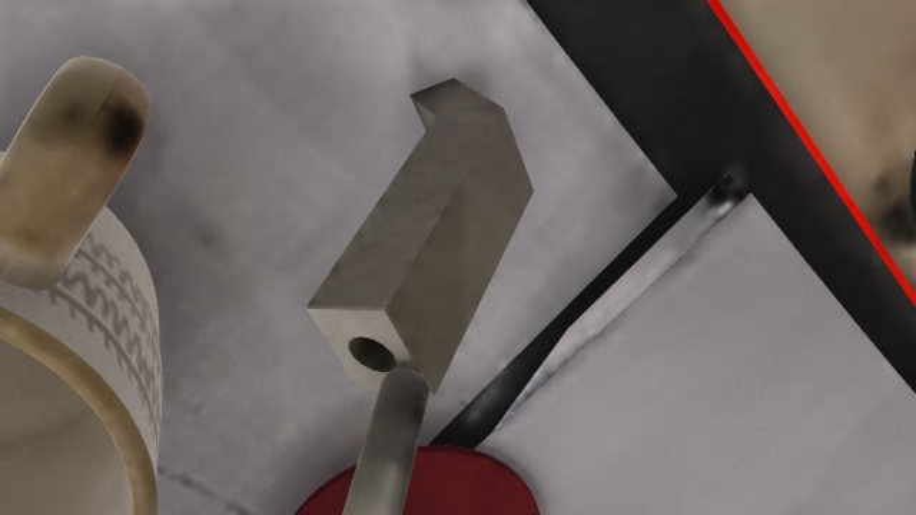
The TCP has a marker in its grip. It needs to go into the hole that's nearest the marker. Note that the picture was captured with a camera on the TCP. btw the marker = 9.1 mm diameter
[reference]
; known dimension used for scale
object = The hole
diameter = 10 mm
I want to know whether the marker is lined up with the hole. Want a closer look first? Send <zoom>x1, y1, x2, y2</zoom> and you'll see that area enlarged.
<zoom>280, 275, 520, 515</zoom>
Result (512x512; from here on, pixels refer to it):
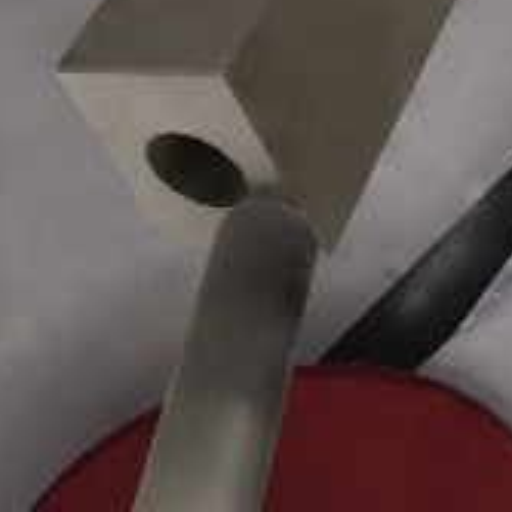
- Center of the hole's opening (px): (196, 170)
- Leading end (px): (269, 235)
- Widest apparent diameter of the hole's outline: 113 px
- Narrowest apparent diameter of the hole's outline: 59 px
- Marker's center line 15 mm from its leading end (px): (234, 368)
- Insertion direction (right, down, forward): [0.36, -0.67, 0.65]
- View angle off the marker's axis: 46°
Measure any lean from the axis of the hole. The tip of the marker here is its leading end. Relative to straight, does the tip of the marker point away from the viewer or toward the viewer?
away
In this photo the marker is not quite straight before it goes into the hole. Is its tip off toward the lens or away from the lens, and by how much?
Away from the lens, 15°
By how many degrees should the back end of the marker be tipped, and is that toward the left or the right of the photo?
9°, toward the left.
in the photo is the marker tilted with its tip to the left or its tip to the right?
left
